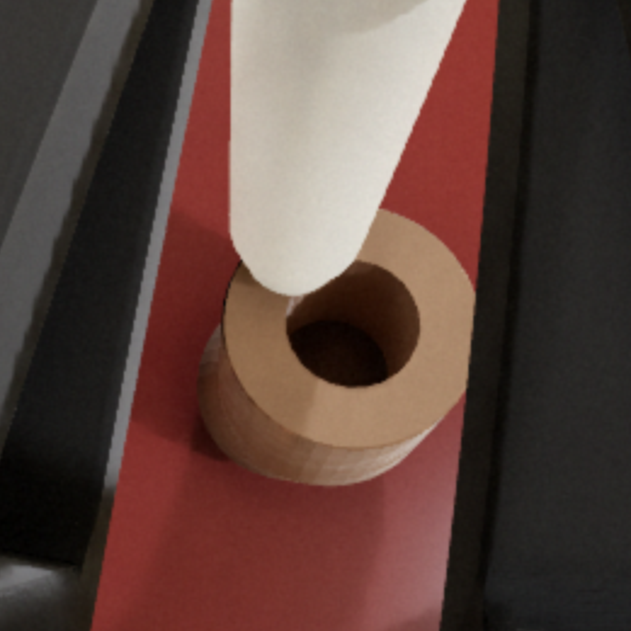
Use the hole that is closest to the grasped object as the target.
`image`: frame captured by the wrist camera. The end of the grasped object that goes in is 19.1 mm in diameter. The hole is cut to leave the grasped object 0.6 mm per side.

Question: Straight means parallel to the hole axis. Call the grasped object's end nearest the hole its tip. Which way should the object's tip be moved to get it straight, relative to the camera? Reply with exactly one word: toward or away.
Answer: toward
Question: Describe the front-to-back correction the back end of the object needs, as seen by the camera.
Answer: Leaning away from the camera
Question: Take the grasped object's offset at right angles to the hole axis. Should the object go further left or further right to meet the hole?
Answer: right
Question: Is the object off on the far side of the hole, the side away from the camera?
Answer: Yes
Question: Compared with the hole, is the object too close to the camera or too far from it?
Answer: Too far
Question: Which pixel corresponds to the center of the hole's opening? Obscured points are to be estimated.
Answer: [353, 322]
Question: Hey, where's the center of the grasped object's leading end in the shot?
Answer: [292, 248]
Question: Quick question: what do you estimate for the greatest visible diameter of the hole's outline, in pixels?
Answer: 136 px
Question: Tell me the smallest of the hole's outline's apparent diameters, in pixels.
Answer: 127 px
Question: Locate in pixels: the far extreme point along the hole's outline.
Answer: [371, 262]
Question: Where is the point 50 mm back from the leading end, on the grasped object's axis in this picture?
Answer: [316, 134]
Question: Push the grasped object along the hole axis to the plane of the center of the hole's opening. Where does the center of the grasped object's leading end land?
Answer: [291, 253]
